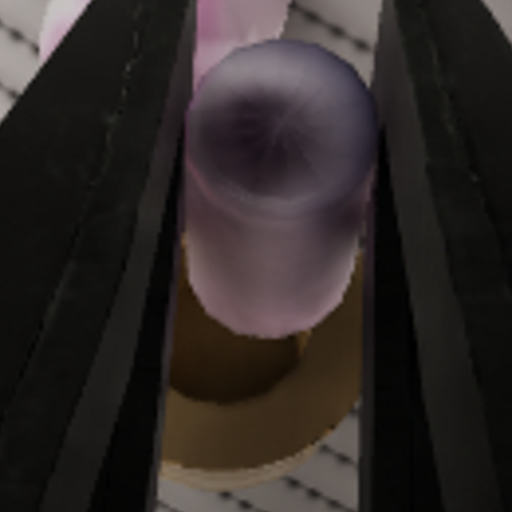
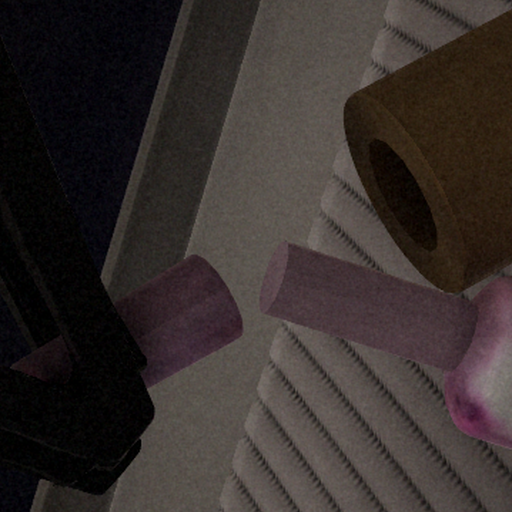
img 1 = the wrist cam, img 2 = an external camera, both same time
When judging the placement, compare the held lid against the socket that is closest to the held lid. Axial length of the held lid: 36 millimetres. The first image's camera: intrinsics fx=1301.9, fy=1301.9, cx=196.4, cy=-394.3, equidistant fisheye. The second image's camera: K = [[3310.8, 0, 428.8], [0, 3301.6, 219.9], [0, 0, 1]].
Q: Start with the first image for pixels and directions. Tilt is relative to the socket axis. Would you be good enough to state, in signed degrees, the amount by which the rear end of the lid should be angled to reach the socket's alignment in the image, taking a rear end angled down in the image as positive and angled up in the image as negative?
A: +2°
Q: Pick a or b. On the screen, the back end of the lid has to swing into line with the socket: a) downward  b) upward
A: a
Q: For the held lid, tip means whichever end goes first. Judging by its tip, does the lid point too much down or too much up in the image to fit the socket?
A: down
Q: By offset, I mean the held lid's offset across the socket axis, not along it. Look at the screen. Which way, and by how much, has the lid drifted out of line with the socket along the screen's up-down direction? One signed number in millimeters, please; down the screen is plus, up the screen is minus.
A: +1.1 mm
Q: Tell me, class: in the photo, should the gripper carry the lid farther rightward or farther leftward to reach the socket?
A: It should carry it farther leftward.
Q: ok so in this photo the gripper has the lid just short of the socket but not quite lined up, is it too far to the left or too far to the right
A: too far to the right
